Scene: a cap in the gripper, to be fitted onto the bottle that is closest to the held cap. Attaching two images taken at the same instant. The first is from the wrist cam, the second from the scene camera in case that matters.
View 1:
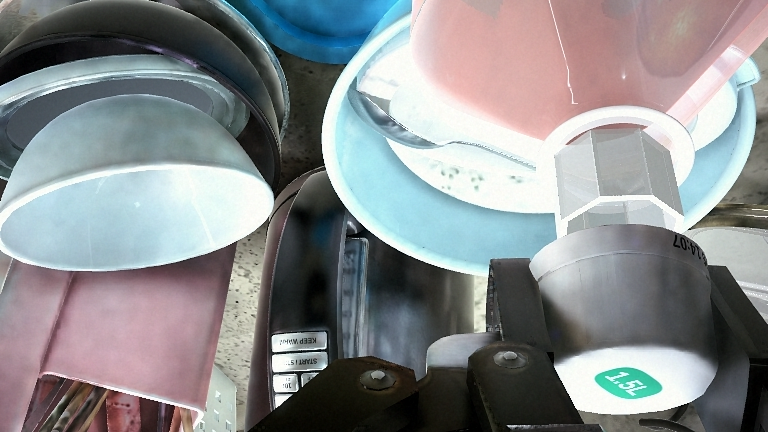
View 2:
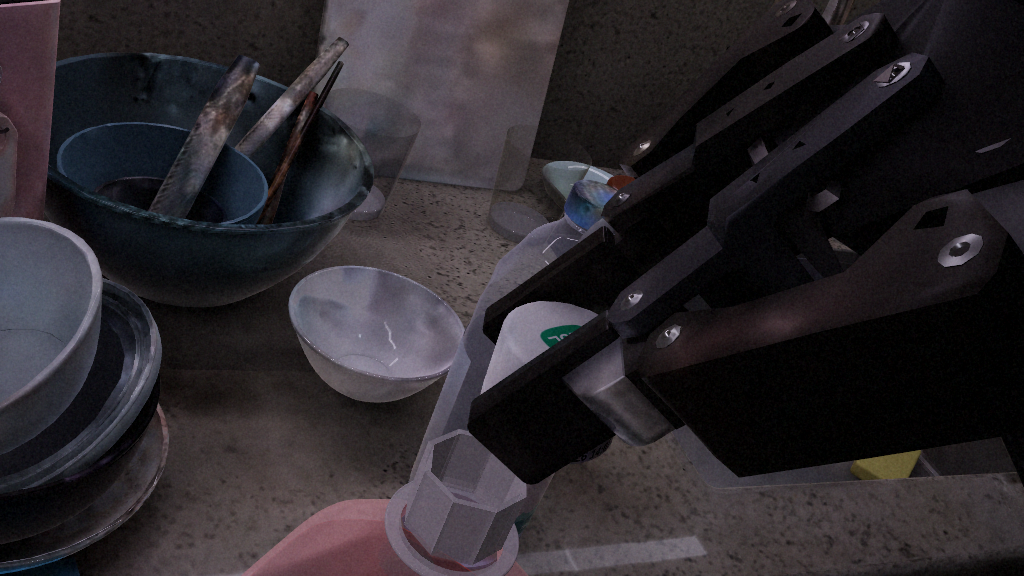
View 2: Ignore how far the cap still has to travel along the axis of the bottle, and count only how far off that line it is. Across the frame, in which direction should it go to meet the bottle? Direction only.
left
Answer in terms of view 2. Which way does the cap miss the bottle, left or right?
right
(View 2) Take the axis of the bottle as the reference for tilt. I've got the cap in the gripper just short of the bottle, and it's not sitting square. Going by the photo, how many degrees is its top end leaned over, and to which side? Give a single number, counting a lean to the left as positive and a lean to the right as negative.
6°
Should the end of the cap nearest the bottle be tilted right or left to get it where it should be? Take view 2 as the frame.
left
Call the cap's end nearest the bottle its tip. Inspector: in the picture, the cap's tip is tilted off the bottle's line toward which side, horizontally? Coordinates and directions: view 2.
Right
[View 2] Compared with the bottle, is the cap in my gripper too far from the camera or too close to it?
It's too far from the camera.
